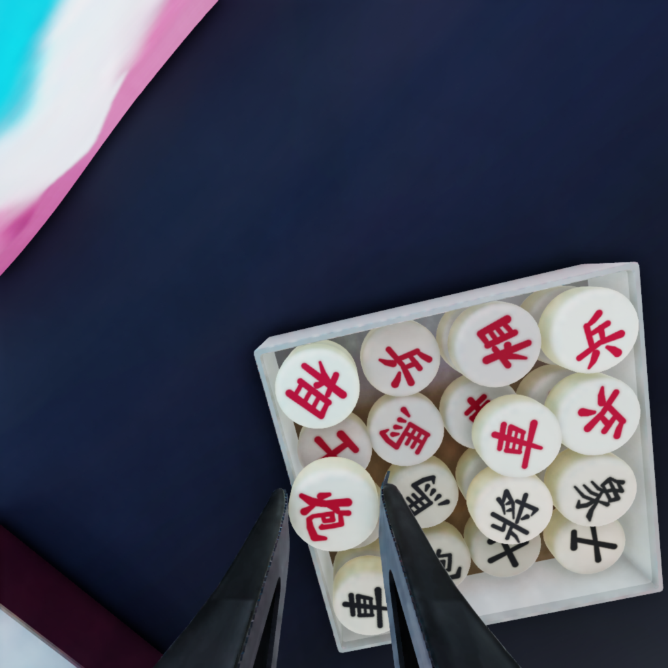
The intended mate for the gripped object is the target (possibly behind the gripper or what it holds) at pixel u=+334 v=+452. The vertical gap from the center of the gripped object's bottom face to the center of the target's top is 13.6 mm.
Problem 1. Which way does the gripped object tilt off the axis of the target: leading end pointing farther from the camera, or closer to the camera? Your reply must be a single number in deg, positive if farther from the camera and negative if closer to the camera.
1
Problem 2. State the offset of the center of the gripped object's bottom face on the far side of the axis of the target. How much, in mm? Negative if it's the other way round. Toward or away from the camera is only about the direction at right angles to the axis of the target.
6.2
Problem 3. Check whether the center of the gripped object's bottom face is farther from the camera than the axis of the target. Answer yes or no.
yes
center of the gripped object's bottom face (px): (334, 493)
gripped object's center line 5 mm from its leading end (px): (333, 504)
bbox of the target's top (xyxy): [297, 417, 371, 486]
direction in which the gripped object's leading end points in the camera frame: [0.01, -0.16, 0.99]
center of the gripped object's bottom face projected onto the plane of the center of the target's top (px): (334, 468)
